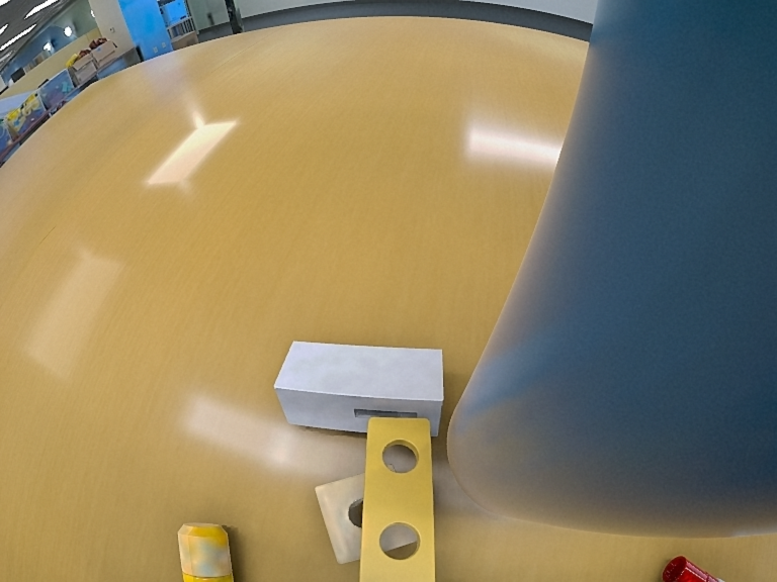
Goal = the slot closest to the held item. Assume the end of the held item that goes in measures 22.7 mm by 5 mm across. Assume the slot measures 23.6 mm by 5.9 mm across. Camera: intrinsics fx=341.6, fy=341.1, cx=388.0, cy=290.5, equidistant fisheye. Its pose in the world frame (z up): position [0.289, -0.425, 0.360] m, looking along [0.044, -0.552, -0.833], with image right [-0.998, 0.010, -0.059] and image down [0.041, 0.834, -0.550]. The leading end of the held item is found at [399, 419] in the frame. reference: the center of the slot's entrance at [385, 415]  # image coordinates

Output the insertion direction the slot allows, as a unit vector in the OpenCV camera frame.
[0.09, -0.55, 0.83]
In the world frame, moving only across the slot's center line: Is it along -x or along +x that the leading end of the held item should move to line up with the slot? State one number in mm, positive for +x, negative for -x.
+5
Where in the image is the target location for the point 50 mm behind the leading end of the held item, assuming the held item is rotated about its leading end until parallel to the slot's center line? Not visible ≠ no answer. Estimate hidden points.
[386, 551]
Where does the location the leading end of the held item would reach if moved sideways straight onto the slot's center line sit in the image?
[385, 418]
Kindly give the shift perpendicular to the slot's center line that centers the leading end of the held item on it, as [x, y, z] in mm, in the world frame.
[5.3, -0.4, -0.2]
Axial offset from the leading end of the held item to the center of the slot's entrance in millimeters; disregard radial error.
2 mm
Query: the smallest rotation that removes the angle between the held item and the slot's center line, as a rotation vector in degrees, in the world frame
[9, 1, -3]
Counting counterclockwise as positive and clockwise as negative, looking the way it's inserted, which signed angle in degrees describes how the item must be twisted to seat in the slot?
7.2°
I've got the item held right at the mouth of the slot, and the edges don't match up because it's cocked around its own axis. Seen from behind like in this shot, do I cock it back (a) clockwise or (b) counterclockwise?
b
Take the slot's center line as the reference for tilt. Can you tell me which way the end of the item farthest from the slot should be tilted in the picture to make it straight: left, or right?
Left
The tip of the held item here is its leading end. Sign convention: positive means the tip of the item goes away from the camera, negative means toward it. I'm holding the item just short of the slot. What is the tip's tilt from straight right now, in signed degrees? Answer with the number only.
-8.4
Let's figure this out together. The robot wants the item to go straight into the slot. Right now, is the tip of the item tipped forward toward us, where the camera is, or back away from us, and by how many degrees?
Forward toward us, 8.4 degrees.
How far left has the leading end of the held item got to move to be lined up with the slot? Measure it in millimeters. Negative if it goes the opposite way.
+5
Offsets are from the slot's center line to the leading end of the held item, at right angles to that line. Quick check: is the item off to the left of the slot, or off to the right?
It's off to the right.
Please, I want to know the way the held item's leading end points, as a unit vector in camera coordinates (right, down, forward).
[0.03, -0.67, 0.74]
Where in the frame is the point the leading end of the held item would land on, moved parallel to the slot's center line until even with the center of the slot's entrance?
[399, 416]
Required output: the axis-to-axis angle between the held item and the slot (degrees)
9.3 degrees
